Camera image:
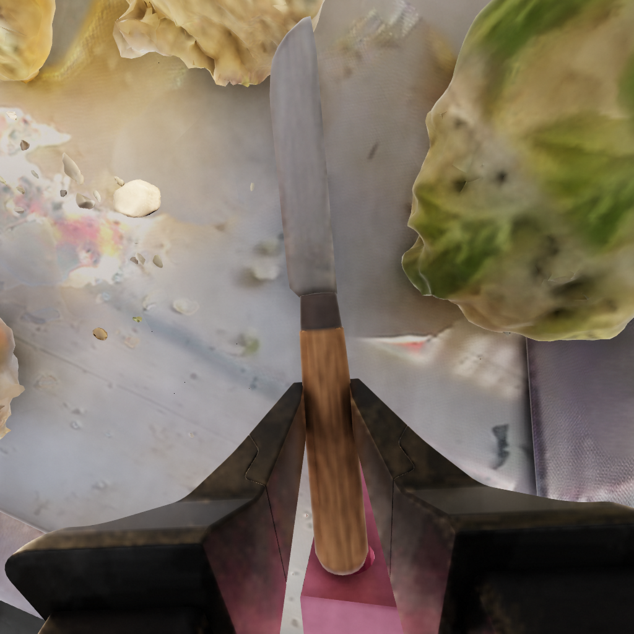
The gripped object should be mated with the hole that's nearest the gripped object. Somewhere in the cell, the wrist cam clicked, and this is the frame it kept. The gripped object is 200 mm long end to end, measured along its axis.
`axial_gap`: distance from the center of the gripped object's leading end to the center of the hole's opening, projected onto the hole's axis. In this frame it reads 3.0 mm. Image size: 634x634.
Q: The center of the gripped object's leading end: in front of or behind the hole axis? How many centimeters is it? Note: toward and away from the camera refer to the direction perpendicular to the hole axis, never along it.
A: in front, 0.50 cm
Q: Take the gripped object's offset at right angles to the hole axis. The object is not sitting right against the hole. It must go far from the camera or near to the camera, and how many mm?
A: Far from the camera, by 5.0 mm.
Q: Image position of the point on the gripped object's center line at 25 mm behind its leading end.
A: (337, 503)
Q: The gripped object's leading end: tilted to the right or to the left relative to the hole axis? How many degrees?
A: 0°
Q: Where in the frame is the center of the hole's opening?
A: (347, 555)
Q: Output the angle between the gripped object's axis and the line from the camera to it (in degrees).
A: 43°
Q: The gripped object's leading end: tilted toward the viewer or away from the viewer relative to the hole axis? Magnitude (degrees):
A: away, 1°
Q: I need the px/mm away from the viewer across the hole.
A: 2.2
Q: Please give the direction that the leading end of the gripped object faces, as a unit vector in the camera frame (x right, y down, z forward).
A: [0.10, 0.99, 0.10]
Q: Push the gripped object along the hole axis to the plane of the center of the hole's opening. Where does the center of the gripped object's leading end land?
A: (343, 567)
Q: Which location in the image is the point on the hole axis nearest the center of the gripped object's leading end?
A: (347, 548)
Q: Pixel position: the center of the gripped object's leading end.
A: (342, 560)
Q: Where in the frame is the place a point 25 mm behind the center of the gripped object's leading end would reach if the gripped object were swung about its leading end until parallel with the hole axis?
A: (337, 503)
